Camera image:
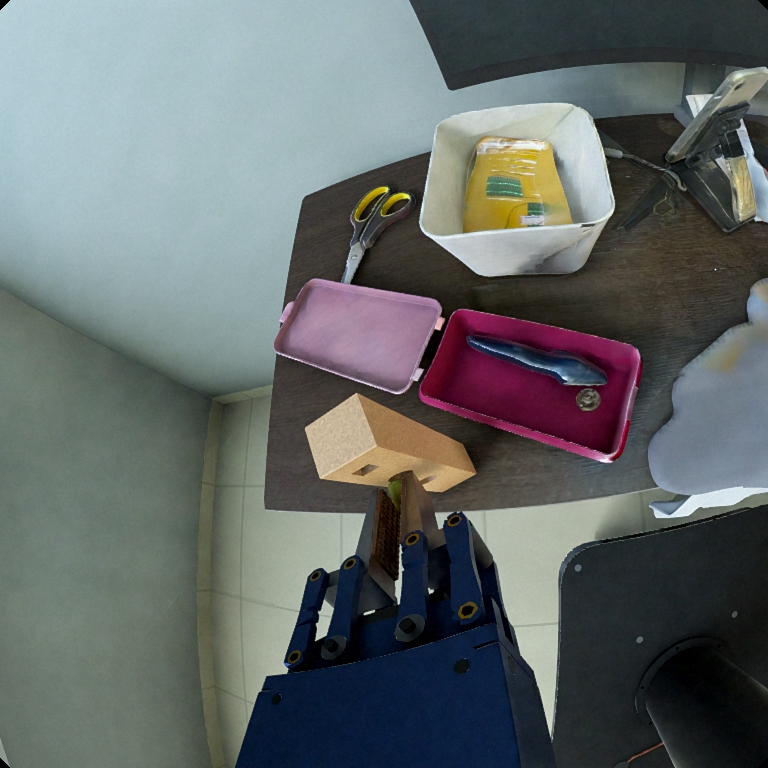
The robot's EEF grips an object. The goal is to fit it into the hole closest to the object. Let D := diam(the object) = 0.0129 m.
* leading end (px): (397, 482)
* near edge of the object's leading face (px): (396, 479)
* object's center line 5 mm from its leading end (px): (400, 489)
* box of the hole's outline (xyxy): [387, 470, 413, 482]
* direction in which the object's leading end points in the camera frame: [-0.34, -0.80, 0.50]
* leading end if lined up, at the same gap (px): (401, 478)
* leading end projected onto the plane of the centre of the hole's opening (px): (396, 479)
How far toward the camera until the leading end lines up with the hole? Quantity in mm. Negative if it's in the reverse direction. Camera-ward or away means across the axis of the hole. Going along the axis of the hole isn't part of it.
4.0
